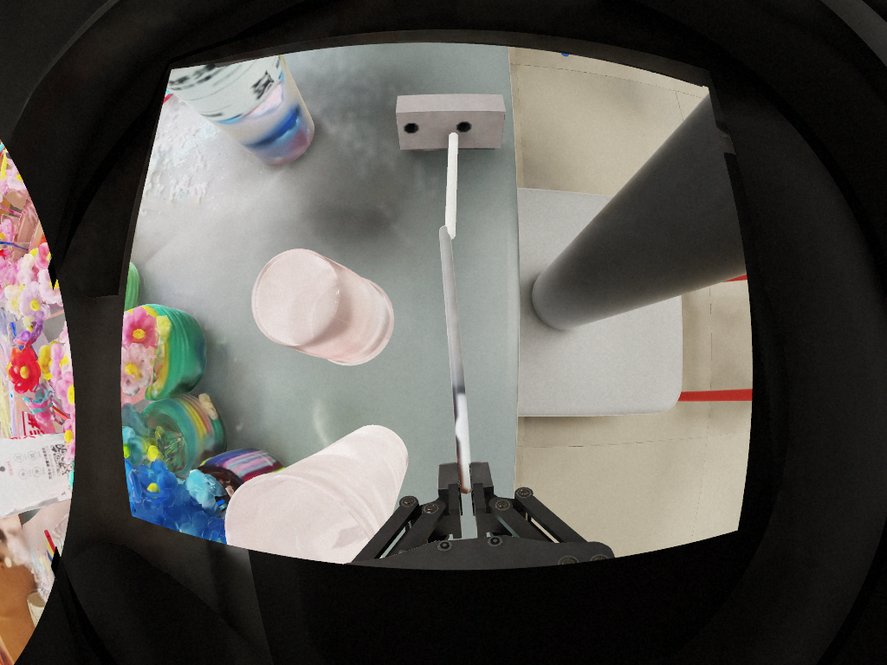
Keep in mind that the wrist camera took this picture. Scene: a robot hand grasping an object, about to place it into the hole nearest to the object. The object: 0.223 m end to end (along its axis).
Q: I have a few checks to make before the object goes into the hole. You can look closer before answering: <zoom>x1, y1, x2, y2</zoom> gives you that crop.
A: <zoom>400, 90, 500, 190</zoom>
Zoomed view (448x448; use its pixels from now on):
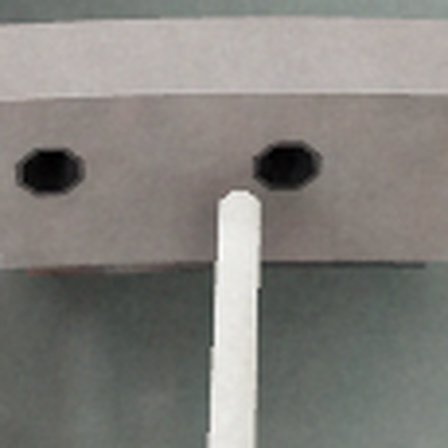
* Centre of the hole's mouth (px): (286, 166)
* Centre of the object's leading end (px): (239, 198)
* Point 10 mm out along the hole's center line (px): (290, 206)
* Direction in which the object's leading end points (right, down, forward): [-0.03, -0.92, 0.39]
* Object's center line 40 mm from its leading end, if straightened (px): (248, 375)
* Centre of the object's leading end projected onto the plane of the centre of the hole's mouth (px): (238, 186)
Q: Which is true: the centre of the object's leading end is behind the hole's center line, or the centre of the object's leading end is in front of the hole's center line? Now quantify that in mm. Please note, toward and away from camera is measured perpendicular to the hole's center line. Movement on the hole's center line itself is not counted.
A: Behind, 3.5 mm
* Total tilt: 0.9 degrees
